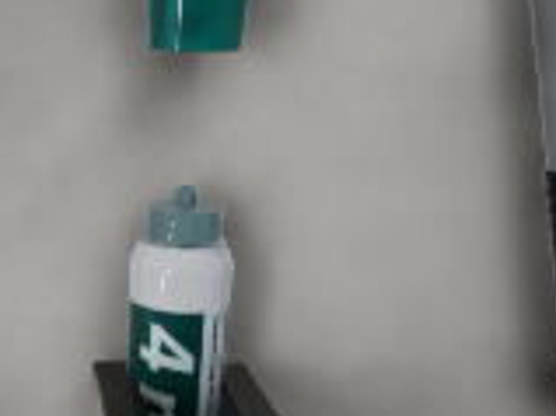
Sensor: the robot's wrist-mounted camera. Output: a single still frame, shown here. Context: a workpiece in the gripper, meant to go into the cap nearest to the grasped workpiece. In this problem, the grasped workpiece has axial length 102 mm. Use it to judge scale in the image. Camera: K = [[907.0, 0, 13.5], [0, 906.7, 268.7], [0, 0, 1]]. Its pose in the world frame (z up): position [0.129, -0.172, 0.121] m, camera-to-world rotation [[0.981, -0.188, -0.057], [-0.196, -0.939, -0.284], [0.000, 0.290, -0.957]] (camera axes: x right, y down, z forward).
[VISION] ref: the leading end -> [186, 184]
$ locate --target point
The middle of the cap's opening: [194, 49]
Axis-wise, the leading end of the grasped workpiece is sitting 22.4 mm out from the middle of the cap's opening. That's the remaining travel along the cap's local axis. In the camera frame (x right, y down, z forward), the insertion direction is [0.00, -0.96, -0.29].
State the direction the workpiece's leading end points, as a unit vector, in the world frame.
[0.21, 0.98, -0.02]
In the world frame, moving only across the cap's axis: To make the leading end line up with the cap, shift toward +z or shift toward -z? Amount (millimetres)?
Hard to tell from this view: somewhere between 4.0 mm -z and 8.0 mm +z. A closer look or another angle would help.
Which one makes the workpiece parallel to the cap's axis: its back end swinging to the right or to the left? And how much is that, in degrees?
0°
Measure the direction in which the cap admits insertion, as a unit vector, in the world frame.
[0.20, 0.98, 0.00]
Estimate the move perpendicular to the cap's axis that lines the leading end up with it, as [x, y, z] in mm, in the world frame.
[-0.5, 0.1, 2.5]
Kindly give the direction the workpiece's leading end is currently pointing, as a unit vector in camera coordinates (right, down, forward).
[0.01, -0.96, -0.27]
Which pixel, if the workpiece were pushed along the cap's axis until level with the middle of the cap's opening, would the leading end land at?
[194, 48]
